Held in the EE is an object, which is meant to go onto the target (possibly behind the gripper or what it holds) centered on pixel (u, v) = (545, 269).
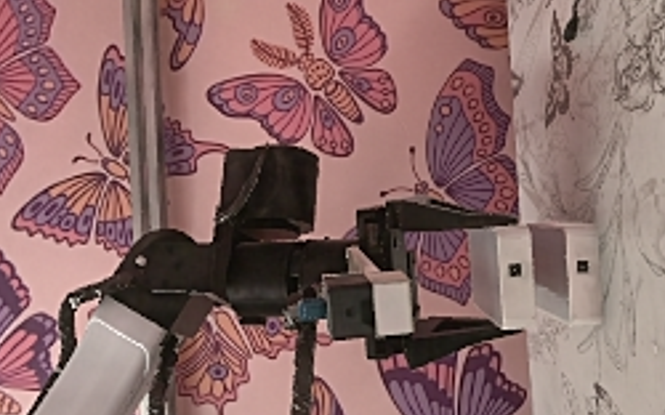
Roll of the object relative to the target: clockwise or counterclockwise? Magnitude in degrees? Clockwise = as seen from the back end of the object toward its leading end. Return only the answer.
clockwise, 2°
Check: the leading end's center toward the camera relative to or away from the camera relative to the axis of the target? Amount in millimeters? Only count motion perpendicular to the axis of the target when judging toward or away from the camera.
Hard to tell from this view: probably between 35.0 mm toward and 7.0 mm toward. I'd look again from closer, or from another side.
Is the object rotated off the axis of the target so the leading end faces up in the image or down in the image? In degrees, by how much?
up, 1°
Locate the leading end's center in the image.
(514, 268)
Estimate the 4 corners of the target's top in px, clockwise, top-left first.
(524, 222), (565, 224), (572, 328), (529, 306)
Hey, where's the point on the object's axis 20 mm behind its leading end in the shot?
(486, 270)
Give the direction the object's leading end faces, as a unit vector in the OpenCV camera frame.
[1.00, -0.07, 0.02]
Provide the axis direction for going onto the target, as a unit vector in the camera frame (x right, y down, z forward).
[1.00, -0.05, 0.01]
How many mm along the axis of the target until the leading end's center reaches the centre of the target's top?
25.5 mm
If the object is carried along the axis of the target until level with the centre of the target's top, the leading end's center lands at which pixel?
(550, 266)
